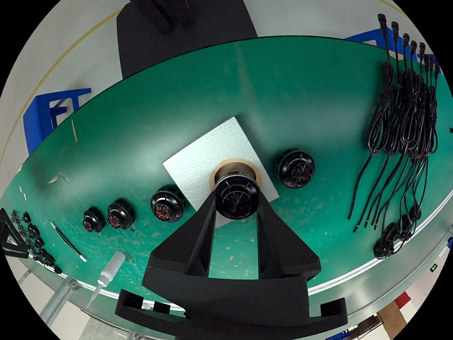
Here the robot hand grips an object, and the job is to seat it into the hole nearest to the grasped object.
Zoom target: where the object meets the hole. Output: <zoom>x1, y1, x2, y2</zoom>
<zoom>190, 160, 290, 260</zoom>
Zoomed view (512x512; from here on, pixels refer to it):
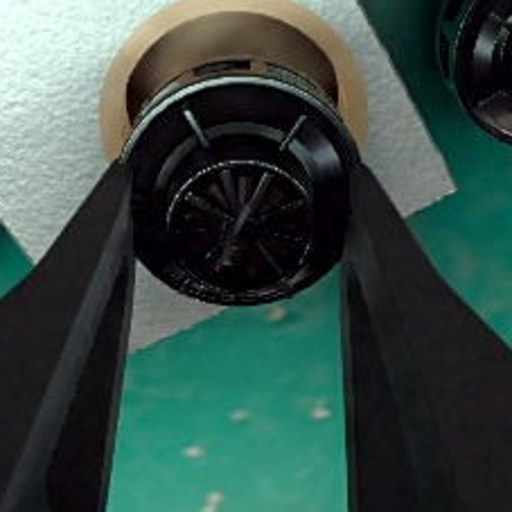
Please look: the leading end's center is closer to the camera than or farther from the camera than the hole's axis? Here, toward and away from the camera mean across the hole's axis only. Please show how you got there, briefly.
Leading end at (238, 165), hole at (233, 121)
Gap along the axis ≈ 4.6 mm
Pushed straight in, it lands at (238, 154)
Its miss has a component of 32.6 px farther from the camera
Scale that way ≈ 5.31 px/mm
Offset = 32.6 / 5.31 = 6.1 mm
=> Farther
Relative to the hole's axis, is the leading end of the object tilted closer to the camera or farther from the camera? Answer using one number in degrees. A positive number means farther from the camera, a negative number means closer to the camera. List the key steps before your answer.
If it were straight, the object would be seen about 25° from end-on
It's seen about 20° from end-on
Its rear end leans 25 - 20 = 5° closer to the camera, so its leading end points farther from the camera
=> 5
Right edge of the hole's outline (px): (347, 112)
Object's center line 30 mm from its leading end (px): (241, 242)
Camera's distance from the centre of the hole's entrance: 14.4 cm
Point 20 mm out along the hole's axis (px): (237, 172)
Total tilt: 5°
